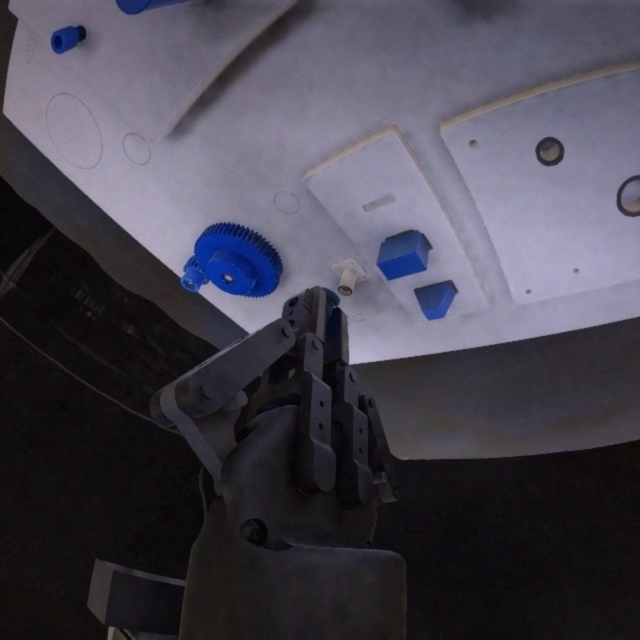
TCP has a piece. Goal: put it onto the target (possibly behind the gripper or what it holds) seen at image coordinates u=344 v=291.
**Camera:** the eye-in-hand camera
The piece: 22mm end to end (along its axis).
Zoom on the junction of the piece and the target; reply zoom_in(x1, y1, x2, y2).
zoom_in(270, 240, 370, 340)
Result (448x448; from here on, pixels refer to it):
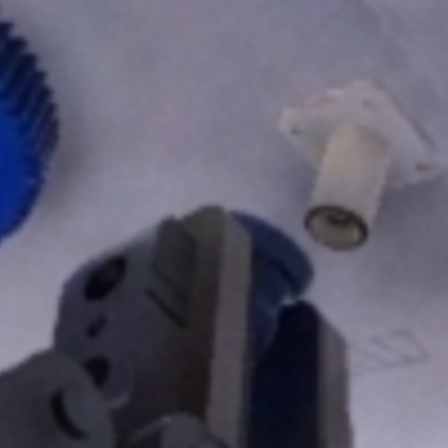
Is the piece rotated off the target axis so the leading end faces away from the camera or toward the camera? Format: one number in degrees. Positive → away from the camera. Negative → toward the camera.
-16.1
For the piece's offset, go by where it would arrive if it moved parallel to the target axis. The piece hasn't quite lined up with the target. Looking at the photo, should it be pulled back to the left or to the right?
It should be pulled back to the right.
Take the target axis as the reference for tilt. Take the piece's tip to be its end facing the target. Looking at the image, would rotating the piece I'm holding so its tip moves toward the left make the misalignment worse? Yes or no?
No
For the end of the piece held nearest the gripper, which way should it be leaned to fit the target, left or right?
right
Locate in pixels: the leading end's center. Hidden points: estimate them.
(267, 244)
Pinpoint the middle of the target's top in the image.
(335, 230)
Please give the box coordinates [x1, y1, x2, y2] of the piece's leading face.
[218, 207, 318, 279]
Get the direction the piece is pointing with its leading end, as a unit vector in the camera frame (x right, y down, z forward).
[0.52, -0.81, 0.27]
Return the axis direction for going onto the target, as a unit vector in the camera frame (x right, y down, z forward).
[0.27, -0.80, 0.54]
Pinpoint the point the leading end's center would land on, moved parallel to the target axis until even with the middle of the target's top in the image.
(278, 214)
